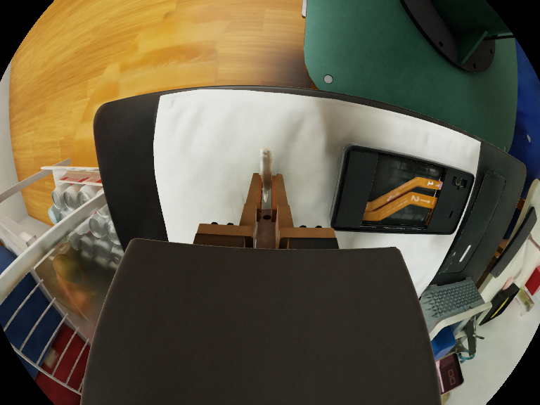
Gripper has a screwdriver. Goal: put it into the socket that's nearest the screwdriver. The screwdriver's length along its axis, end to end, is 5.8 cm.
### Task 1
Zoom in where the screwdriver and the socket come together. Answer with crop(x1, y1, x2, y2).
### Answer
crop(200, 160, 300, 260)
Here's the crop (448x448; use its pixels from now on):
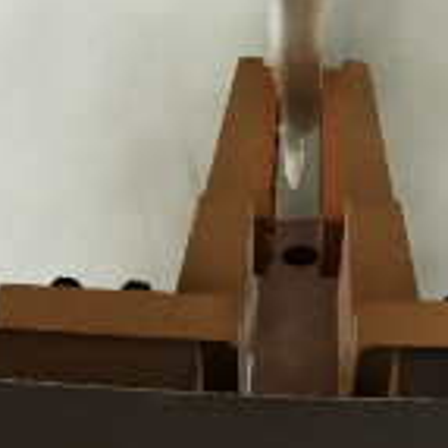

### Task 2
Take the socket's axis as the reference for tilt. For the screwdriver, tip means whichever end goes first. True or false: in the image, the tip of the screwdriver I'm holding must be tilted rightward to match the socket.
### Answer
True

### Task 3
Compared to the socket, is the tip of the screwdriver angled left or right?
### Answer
Left.

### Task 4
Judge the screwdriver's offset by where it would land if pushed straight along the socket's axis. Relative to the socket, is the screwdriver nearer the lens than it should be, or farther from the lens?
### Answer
Farther

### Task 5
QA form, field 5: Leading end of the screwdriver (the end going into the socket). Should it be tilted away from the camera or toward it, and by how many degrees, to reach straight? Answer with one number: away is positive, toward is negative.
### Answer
-7°

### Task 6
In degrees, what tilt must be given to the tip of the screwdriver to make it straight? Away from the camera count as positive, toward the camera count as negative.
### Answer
-7°

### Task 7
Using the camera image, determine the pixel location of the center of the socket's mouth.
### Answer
(299, 256)

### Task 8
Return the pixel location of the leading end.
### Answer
(293, 186)

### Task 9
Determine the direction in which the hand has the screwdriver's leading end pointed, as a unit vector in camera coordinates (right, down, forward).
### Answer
[-0.02, 0.56, 0.83]

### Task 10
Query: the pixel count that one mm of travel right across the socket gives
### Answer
5.3

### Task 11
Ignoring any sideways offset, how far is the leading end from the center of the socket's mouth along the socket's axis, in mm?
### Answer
9.1 mm

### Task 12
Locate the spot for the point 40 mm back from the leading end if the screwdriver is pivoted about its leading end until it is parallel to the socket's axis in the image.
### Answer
(263, 18)
